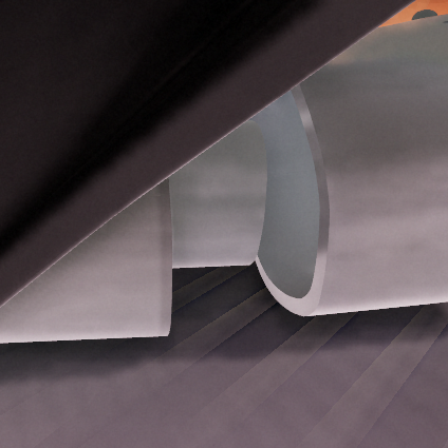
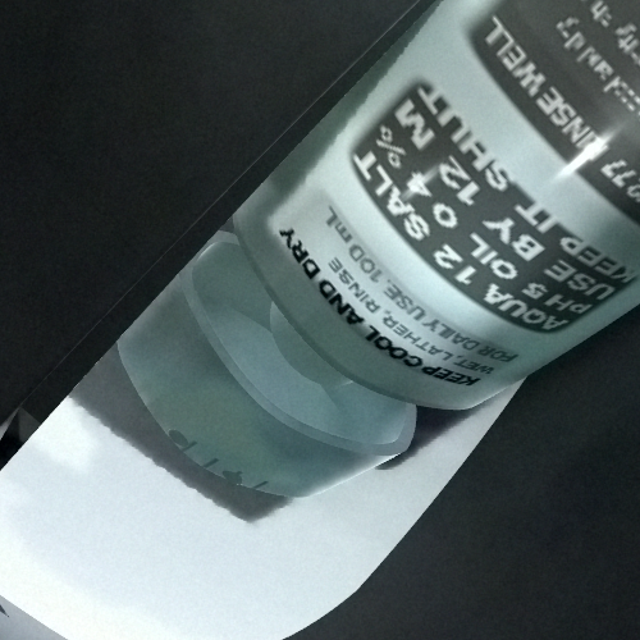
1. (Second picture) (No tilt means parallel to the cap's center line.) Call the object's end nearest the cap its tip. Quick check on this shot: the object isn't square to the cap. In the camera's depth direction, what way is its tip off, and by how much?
Away from the camera, 6°
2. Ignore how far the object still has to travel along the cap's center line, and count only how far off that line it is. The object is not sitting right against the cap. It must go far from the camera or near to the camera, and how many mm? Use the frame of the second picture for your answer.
Near to the camera, by 2.4 mm.
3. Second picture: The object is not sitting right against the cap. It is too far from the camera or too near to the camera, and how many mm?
Too far from the camera, by 2.4 mm.
